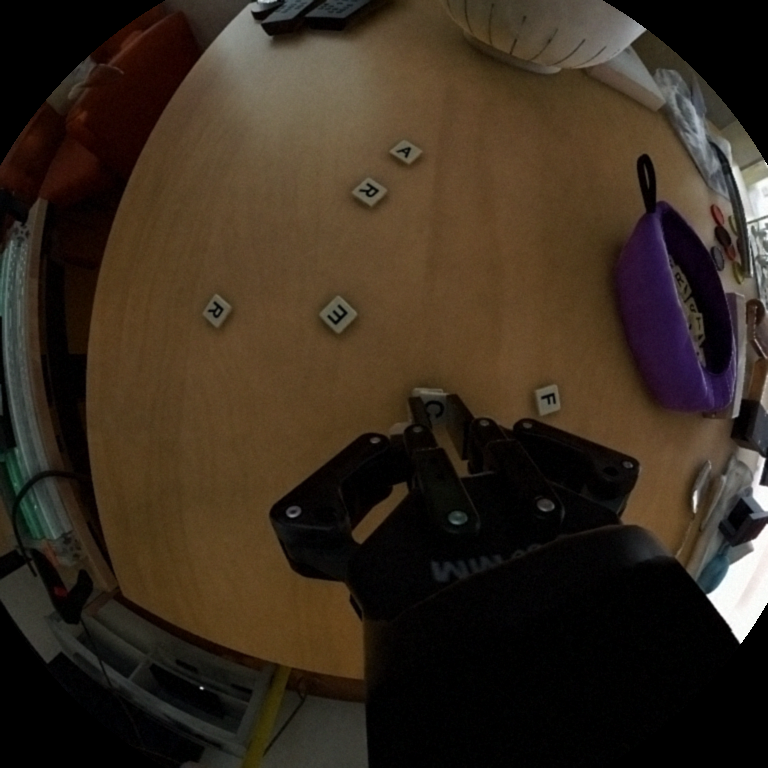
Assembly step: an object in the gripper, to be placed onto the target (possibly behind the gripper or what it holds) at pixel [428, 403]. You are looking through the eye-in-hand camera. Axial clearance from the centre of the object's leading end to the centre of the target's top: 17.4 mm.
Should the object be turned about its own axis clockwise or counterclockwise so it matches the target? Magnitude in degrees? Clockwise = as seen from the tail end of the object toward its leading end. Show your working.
Across its leading end, its midline runs from (416,405) to (447,409)
Matched to the target, that would run from (416,407) to (448,407)
So it's rolled about 5° clockwise
Answer: 5 degrees counterclockwise
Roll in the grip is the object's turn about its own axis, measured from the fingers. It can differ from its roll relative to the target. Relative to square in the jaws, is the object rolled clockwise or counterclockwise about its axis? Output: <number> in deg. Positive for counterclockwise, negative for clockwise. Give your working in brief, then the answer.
Across its leading end, its midline runs from (416,405) to (447,409)
Square in the fingers, that would run from (416,408) to (448,406)
So it's rolled about 11° clockwise
Answer: -11
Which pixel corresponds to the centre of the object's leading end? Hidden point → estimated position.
(432,407)
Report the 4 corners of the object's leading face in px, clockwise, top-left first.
(418,390), (450,393), (445,424), (413,421)
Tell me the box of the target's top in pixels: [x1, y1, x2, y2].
[412, 388, 443, 419]
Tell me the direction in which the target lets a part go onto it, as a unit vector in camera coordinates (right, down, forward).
[0.02, -0.06, 1.00]
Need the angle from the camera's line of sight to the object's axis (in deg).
22
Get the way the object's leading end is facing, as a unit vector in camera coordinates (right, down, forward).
[-0.04, -0.25, 0.97]
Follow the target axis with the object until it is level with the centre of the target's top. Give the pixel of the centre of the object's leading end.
(428,403)
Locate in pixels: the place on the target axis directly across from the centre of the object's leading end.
(431,407)
